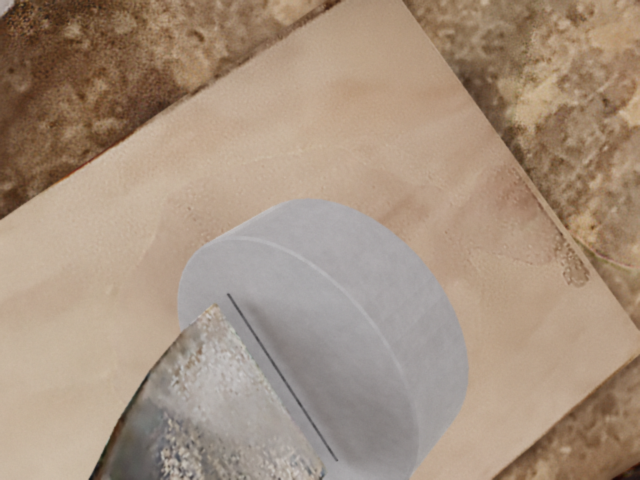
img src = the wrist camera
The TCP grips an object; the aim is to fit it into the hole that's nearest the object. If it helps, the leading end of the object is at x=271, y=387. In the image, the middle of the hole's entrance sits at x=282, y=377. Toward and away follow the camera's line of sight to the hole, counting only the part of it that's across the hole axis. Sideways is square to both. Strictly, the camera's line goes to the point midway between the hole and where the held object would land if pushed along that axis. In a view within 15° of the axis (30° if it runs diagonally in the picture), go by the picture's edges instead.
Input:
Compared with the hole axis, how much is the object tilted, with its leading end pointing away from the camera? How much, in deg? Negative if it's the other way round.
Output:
15
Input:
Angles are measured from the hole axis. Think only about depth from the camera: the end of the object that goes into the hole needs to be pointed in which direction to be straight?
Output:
Toward the camera
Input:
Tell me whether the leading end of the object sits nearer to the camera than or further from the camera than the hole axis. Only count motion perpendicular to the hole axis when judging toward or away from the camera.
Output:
Nearer
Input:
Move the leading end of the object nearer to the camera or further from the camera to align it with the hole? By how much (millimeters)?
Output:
Further, 3 mm
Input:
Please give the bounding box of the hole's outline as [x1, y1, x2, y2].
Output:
[227, 293, 337, 461]
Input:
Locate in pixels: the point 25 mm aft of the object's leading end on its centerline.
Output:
x=238, y=421
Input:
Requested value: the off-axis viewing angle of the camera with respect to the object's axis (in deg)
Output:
43 deg
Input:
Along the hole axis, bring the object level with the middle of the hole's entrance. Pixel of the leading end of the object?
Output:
x=285, y=375
